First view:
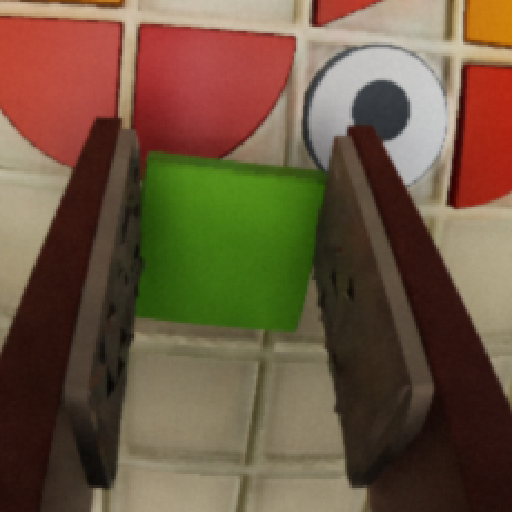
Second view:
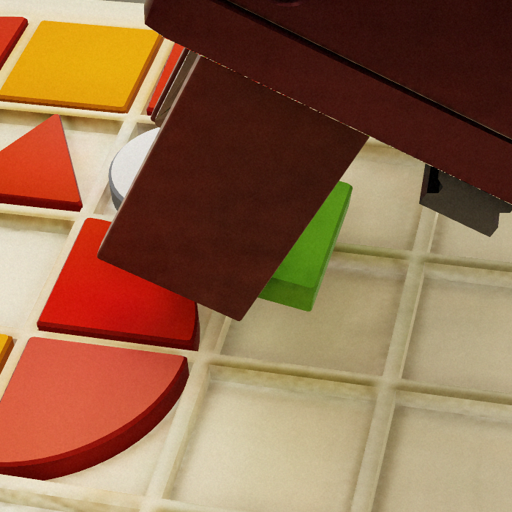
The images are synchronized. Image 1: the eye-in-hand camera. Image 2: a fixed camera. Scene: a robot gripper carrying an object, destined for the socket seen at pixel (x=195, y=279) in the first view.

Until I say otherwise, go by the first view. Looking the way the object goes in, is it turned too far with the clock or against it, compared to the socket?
With it
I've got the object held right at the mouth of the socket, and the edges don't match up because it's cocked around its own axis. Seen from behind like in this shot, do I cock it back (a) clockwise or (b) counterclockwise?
b
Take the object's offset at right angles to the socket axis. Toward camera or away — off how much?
10.1 mm toward the camera.
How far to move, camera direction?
10.1 mm away from the camera.
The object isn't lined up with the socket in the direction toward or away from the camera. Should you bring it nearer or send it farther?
Farther
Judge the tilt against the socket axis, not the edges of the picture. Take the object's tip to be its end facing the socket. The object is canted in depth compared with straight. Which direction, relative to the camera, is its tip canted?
Toward the camera
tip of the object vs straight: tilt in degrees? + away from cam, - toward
-10°
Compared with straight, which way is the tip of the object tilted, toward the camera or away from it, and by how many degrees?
Toward the camera, 10°
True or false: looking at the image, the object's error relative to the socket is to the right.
True
